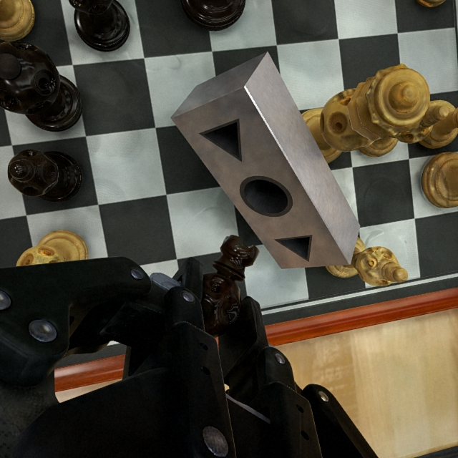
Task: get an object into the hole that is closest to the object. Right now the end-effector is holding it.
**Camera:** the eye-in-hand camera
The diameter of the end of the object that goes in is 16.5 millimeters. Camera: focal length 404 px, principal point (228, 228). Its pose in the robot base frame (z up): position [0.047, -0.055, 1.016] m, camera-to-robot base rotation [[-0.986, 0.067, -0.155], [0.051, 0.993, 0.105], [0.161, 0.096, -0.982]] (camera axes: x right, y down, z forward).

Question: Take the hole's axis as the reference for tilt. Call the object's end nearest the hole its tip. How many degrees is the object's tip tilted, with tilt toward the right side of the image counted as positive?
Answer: 2°
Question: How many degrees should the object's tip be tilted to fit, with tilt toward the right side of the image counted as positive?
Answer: -2°
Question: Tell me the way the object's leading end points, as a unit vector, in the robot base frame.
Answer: [-0.54, -0.79, -0.28]
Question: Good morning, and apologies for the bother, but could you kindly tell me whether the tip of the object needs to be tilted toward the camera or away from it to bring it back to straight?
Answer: Away
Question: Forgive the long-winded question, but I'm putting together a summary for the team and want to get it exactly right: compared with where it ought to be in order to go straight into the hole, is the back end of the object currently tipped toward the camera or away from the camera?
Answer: Away
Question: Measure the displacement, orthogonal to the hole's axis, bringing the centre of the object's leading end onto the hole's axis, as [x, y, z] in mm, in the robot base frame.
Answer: [-0.2, -0.3, 0.5]
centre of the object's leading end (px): (243, 243)
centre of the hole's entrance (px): (265, 197)
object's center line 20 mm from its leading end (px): (222, 283)
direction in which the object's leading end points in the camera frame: [0.45, -0.85, 0.28]
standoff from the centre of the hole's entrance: 29 mm
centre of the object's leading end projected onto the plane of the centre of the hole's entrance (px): (264, 197)
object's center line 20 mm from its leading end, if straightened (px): (226, 279)
